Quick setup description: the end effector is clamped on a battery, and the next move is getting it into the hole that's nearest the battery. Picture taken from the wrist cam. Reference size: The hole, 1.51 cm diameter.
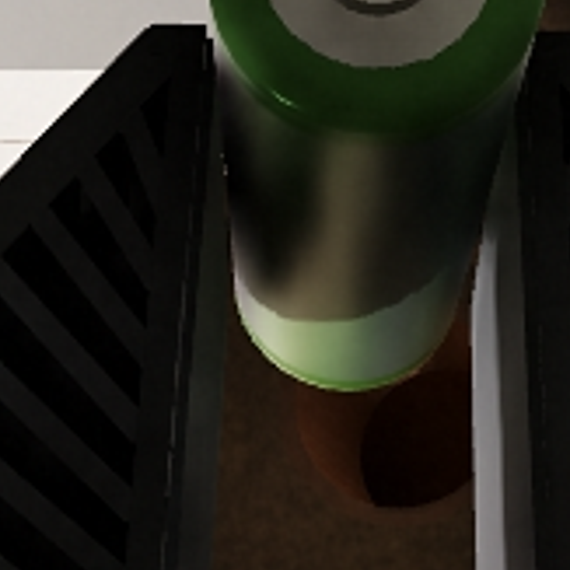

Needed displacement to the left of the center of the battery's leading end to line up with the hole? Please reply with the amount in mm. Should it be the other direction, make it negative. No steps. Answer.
0
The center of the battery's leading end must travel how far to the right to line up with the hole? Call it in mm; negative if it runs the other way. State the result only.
0
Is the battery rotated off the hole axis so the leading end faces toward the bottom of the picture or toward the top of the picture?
Down
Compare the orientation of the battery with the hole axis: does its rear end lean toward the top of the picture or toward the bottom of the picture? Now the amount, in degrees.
3° up
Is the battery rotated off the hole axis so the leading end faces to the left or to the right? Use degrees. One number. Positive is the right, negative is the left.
-11
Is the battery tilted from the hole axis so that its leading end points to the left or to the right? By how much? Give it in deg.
11° left
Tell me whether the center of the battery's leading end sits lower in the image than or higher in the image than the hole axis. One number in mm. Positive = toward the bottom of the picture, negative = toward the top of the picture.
-4
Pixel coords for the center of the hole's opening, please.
(397, 402)
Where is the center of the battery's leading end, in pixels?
(346, 284)
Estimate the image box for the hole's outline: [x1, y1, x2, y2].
[296, 300, 501, 507]
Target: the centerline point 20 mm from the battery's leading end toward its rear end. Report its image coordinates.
(355, 184)
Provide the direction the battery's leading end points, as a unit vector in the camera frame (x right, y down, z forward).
[0.06, 0.37, 0.93]
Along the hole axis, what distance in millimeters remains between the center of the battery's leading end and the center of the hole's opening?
Unclear when looking along the axis: about 13 to 30 mm. A look from the side would settle it.
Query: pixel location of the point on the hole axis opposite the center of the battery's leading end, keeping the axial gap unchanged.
(341, 342)
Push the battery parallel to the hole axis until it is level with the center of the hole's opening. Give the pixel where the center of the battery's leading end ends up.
(401, 352)
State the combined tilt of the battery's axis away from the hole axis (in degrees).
12
